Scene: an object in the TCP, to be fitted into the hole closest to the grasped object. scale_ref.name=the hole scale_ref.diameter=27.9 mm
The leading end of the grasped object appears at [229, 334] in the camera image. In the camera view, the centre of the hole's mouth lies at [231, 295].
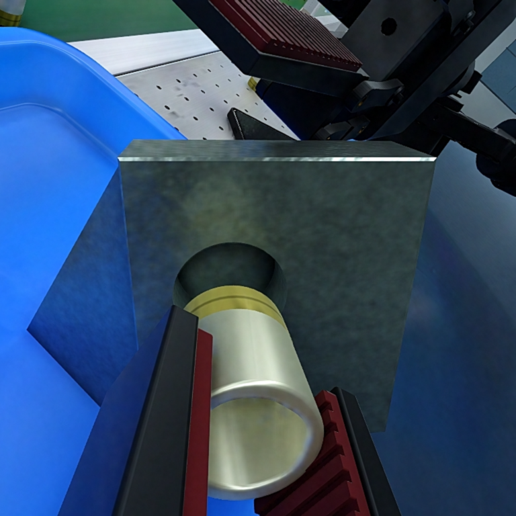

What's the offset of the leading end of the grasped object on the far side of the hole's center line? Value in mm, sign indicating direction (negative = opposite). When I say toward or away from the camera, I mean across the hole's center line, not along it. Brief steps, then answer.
Leading end at [229, 334], hole at [231, 295]
Gap along the axis ≈ 15.6 mm
Pushed straight in, it lands at [224, 298]
Its miss has a component of 1.9 px away from the camera
Scale that way ≈ 3.61 px/mm
Offset = 1.9 / 3.61 = 0.5 mm
=> 0.5
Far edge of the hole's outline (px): [237, 343]
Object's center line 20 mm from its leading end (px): [240, 399]
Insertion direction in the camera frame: [-0.13, -0.40, 0.91]
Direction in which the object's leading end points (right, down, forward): [-0.15, -0.39, 0.91]
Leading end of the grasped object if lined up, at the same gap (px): [236, 330]
